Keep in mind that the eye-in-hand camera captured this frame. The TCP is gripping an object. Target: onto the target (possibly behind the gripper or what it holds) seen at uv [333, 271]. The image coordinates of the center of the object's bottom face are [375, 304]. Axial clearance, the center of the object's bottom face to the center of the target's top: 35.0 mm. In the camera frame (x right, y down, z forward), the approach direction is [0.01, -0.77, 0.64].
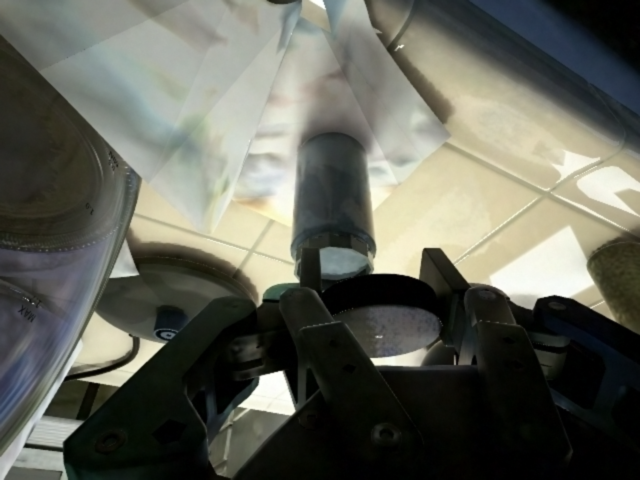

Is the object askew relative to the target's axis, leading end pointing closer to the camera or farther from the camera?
Closer
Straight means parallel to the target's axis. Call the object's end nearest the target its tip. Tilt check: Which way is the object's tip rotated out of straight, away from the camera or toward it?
The tip is rotated 3° toward the camera.
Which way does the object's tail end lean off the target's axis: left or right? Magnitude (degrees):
1° right
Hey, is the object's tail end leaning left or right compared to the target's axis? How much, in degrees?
1° right
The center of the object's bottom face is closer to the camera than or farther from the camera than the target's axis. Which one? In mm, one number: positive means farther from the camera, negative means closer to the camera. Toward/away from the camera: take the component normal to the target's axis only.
-27.3
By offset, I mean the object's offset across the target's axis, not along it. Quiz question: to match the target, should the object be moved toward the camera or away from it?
Away from it
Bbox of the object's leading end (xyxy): [315, 272, 436, 330]
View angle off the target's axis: 55°
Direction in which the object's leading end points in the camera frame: [-0.01, -0.80, 0.60]
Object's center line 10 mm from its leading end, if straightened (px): [377, 329]
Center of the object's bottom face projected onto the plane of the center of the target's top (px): [369, 232]
